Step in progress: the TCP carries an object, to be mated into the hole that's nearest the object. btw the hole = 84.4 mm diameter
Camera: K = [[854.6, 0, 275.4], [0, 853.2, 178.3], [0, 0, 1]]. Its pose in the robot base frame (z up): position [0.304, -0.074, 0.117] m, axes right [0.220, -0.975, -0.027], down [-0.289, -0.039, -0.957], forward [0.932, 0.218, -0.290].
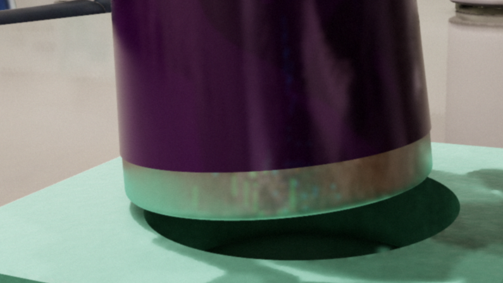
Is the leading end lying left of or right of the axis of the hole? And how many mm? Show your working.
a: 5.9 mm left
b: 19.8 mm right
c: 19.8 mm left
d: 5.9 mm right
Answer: Leading end at [278, 177], hole at [300, 200]
Gap along the axis ≈ 5.1 mm
Pushed straight in, it lands at [279, 195]
Its miss has a component of 21.6 px left
Scale that way ≈ 3.65 px/mm
Offset = 21.6 / 3.65 = 5.9 mm
So: a
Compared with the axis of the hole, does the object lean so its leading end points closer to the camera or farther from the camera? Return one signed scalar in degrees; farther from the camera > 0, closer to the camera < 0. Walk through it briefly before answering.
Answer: Leading end at [278, 177]
30 mm back along its center line: [269, 69]
If it were straight, that would be at [275, 69]
The difference has a component of 1.1 px farther from the camera
At about 0.63 px/mm, that's 1.1 / 0.63 = 1.7 mm
Its top leans asin(1.7 / 30) = 3° that way, so its leading end points closer to the camera
So: -3
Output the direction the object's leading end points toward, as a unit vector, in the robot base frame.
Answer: [-0.04, -0.07, -1.00]
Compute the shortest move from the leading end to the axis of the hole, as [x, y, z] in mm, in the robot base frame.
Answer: [-4.0, -6.9, 0.0]
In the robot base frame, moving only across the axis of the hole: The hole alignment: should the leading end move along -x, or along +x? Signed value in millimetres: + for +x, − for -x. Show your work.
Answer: Move right ≈ 5.9 mm, along [0.21, -0.98, 0.00]
Move farther from the camera ≈ -5.3 mm, along [0.98, 0.21, 0.00]
x: 5.9 × 0.21 + -5.3 × 0.98 = -4.0 mm
So: -4.0
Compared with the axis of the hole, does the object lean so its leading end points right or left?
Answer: right
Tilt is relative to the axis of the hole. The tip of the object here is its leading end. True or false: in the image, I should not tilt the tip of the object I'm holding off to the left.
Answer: False
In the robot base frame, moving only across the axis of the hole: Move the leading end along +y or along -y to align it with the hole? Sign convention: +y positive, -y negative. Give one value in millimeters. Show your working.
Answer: Move right ≈ 5.9 mm, along [0.21, -0.98, 0.00]
Move farther from the camera ≈ -5.3 mm, along [0.98, 0.21, 0.00]
y: 5.9 × -0.98 + -5.3 × 0.21 = -6.9 mm
So: -6.9
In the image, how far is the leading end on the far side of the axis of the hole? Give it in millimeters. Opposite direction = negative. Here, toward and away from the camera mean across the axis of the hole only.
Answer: 5.3
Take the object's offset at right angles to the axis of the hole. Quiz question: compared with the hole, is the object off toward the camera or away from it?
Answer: Away from it
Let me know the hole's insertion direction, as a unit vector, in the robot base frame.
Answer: [0.00, 0.00, -1.00]
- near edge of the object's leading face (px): [276, 220]
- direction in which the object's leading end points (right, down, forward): [0.08, 0.97, 0.23]
